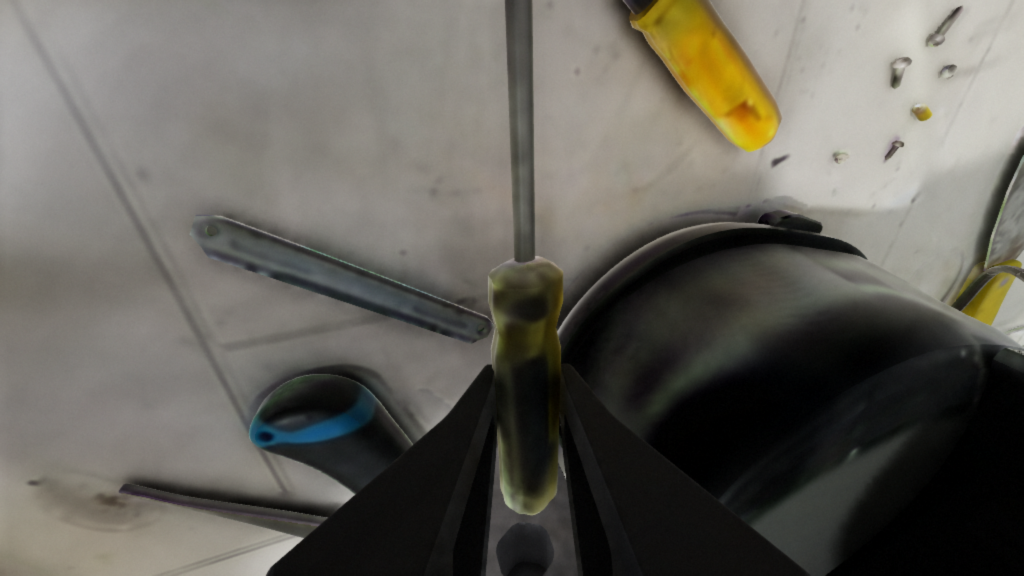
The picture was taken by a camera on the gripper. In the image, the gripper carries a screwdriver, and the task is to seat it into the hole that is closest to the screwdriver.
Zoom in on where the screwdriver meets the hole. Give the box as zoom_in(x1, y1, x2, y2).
zoom_in(340, 226, 690, 576)
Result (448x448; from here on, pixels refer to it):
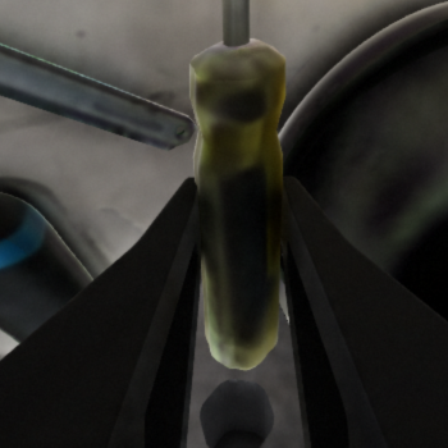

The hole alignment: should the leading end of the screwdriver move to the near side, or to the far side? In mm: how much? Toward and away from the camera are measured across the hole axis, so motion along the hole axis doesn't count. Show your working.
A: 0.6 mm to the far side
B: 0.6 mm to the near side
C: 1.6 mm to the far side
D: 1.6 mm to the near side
Leading end at [241, 349], hole at [236, 415]
Gap along the axis ≈ 38.0 mm
Pushed straight in, it lands at [244, 421]
Its miss has a component of 5.6 px to the near side
Scale that way ≈ 3.47 px/mm
Offset = 5.6 / 3.47 = 1.6 mm
Final answer: C

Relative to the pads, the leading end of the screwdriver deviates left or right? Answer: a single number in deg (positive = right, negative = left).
0

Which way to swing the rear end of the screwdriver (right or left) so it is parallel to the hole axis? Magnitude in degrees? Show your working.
Leading end at [241, 349]
50 mm back along its center line: [238, 205]
If it were straight, that would be at [236, 216]
The difference has a component of 2.2 px right
At about 4.36 px/mm, that's 2.2 / 4.36 = 0.5 mm
Its rear end leans asin(0.5 / 50) = 1° that way, so its leading end points left
Final answer: Left, 1°

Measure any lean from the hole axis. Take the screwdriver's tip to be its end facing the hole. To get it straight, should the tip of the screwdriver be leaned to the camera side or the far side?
Lean it 4° to the far side.

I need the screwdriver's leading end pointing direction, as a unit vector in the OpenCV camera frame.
[0.04, 0.90, 0.43]

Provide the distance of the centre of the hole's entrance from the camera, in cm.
18.8 cm
